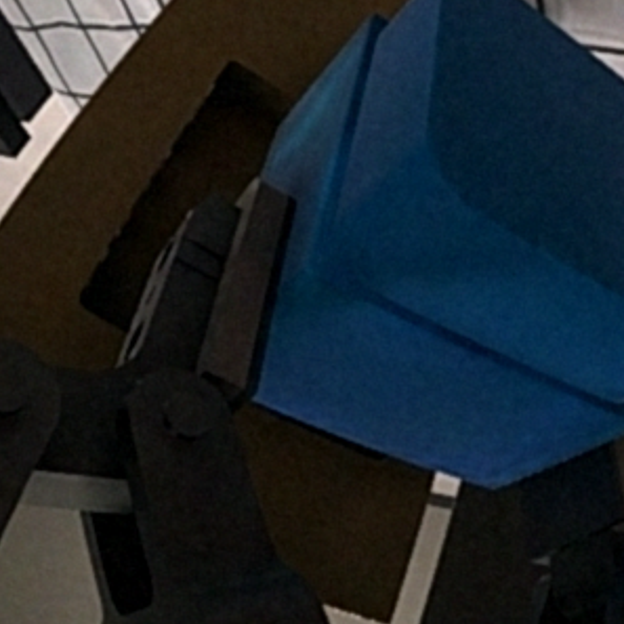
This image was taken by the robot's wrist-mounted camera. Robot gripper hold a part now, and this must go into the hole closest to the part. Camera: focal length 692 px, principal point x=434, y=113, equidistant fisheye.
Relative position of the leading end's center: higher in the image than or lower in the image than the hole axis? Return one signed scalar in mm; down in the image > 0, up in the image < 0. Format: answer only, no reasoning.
11.6
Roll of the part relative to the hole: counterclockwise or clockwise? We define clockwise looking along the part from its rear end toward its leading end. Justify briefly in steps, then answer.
Across its leading end, its midline runs from x=241, y=229 to x=498, y=358
Matched to the hole, that would run from x=245, y=219 to x=498, y=369
So it's rolled about 5° counterclockwise
Final answer: Counterclockwise
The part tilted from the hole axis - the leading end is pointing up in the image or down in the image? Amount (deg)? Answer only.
12° down
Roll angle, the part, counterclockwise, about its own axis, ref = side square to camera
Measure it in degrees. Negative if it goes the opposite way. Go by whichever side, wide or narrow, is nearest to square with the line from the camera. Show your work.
Across its leading end, its midline runs from x=241, y=229 to x=498, y=358
Square to the camera, that would run from x=287, y=178 to x=477, y=423
So it's rolled about 35° counterclockwise
Final answer: 35
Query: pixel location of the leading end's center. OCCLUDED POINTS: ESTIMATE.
x=380, y=302
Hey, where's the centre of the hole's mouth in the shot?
x=297, y=250
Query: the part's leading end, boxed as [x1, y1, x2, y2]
[194, 122, 498, 491]
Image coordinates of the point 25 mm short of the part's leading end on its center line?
x=459, y=241
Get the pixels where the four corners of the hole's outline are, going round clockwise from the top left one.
x=230, y=57, x=464, y=206, x=384, y=463, x=74, y=302
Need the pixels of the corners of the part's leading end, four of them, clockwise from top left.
x=279, y=122, x=498, y=251, x=497, y=491, x=194, y=374
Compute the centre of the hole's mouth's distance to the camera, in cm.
14.8 cm
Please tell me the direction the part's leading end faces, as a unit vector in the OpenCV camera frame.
[-0.61, 0.60, 0.51]
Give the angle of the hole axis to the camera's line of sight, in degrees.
29
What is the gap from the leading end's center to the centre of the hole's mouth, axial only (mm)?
10.3
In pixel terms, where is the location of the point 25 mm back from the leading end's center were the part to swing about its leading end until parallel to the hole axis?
x=447, y=263
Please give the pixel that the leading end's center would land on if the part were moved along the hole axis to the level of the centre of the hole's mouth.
x=357, y=315
